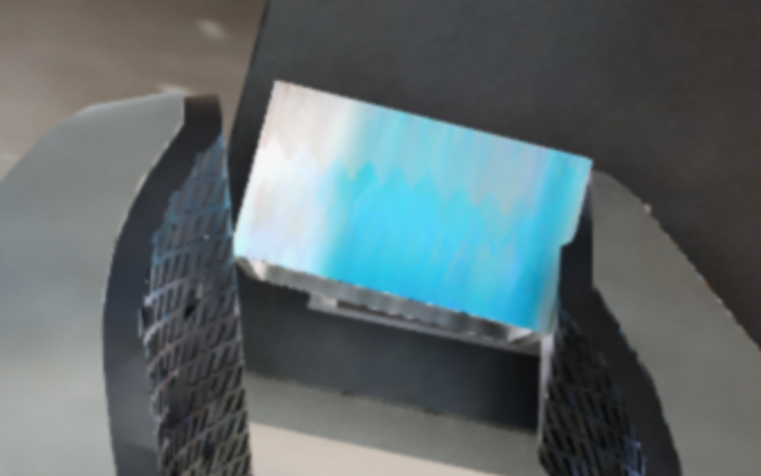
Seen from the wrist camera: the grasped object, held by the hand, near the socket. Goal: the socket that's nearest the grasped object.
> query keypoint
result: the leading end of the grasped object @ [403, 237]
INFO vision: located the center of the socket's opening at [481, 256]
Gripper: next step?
Swing the grasped object's back end 12° further from the camera, pivoting on its leading end. Move the grasped object 7.2 mm to the right. Then push it straight in.
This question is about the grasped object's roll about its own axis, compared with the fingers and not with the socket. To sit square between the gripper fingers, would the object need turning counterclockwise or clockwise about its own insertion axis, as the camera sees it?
Counterclockwise
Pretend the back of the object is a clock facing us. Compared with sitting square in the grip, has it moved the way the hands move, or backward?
It has moved the way the hands move, 16°.
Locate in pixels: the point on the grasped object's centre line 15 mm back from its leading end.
[405, 220]
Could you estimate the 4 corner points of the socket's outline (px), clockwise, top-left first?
[356, 152], [637, 209], [611, 364], [320, 303]
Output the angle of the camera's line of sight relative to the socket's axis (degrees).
17
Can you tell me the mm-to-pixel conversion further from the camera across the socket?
10.5
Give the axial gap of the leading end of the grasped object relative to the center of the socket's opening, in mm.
2.7
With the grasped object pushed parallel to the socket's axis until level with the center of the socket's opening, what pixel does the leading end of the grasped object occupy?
[402, 246]
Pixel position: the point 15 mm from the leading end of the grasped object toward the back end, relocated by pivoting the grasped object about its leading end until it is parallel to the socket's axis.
[404, 182]
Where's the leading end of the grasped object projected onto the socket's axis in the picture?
[482, 247]
